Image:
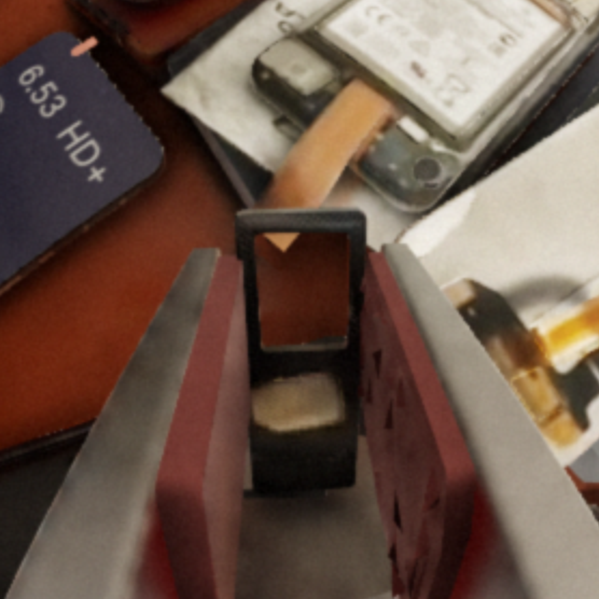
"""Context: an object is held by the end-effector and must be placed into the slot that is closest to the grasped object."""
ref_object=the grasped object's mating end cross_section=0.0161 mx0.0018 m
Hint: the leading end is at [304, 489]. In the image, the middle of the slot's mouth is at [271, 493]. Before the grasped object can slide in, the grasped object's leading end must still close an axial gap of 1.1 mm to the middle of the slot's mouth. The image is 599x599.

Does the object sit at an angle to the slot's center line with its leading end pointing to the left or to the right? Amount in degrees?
Right, 1.1°
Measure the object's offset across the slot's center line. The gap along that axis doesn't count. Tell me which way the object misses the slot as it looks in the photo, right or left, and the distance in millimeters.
Right, 5 millimeters
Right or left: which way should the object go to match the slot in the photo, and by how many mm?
Left, 5 mm
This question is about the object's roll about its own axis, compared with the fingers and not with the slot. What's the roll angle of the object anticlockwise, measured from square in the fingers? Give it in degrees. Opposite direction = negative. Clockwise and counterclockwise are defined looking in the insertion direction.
+0.8
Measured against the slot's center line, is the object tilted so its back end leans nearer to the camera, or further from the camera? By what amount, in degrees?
Nearer, 18.8°
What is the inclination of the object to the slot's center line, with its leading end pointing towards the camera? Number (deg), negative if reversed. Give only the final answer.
-18.8
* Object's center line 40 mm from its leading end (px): [298, 246]
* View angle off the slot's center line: 64.3°
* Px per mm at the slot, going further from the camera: 2.7
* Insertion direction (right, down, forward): [0.02, 0.99, 0.17]
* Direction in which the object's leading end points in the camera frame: [0.05, 0.88, 0.47]
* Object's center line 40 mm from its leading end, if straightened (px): [301, 228]
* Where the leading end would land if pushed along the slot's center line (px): [304, 495]
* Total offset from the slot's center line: 5 mm
